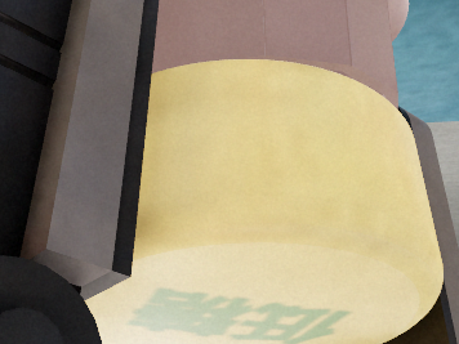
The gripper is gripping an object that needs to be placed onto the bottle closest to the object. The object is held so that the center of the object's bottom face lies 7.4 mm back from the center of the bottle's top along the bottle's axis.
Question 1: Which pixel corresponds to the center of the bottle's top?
(253, 125)
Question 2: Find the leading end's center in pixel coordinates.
(234, 178)
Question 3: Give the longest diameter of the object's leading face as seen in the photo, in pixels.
360
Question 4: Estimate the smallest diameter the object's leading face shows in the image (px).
197
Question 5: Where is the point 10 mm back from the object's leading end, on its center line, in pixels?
(238, 257)
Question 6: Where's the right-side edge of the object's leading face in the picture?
(411, 169)
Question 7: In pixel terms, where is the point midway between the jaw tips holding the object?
(235, 102)
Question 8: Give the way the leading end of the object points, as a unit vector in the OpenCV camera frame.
[-0.02, -0.84, 0.55]
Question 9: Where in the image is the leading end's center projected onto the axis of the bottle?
(255, 182)
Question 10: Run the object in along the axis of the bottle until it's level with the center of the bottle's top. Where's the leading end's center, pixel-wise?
(232, 119)
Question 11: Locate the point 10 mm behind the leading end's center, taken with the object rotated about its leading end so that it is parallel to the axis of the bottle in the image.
(236, 264)
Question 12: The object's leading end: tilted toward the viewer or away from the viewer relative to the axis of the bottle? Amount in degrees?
14° away
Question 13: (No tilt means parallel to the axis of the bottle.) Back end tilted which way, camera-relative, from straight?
Toward the camera.
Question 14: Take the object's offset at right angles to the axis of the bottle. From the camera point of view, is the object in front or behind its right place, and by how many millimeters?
In front, 1.9 mm
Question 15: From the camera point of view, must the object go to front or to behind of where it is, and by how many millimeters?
To behind, 1.9 mm
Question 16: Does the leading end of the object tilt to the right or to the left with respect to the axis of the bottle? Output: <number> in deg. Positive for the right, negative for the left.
-1
